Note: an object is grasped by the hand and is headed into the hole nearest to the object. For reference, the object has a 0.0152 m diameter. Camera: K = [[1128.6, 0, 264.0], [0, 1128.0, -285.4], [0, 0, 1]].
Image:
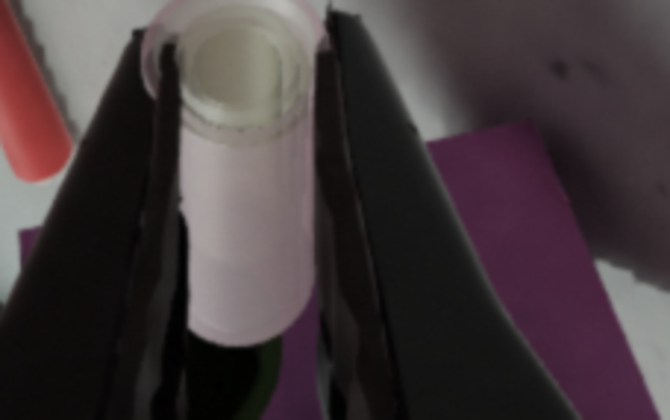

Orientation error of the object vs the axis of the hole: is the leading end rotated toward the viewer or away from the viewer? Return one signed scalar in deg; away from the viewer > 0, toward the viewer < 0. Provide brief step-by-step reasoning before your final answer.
If it were straight, the object would be seen about 22° from end-on
It's seen about 24° from end-on
Its back end leans 24 - 22 = 2° away from the viewer, so its leading end points toward the viewer
So: -2
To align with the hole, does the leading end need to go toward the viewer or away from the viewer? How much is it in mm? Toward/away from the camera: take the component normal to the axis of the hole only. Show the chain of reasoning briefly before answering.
Leading end at (238, 265), hole at (181, 346)
Gap along the axis ≈ 8.2 mm
Pushed straight in, it lands at (239, 297)
Its miss has a component of 43.4 px away from the viewer
Scale that way ≈ 10.39 px/mm
Offset = 43.4 / 10.39 = 4.2 mm
So: toward, 4.2 mm
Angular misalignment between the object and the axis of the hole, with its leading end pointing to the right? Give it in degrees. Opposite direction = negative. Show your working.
Leading end at (238, 265)
30 mm back along its center line: (237, 99)
If it were straight, that would be at (236, 115)
The difference has a component of 2.3 px to the right
At about 12.2 px/mm, that's 2.3 / 12.2 = 0.2 mm
Its back end leans asin(0.2 / 30) = 0° that way
So: 0
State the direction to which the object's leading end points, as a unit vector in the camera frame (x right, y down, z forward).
[-0.01, 0.77, 0.64]
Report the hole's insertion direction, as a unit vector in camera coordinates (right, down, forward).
[-0.01, 0.74, 0.67]
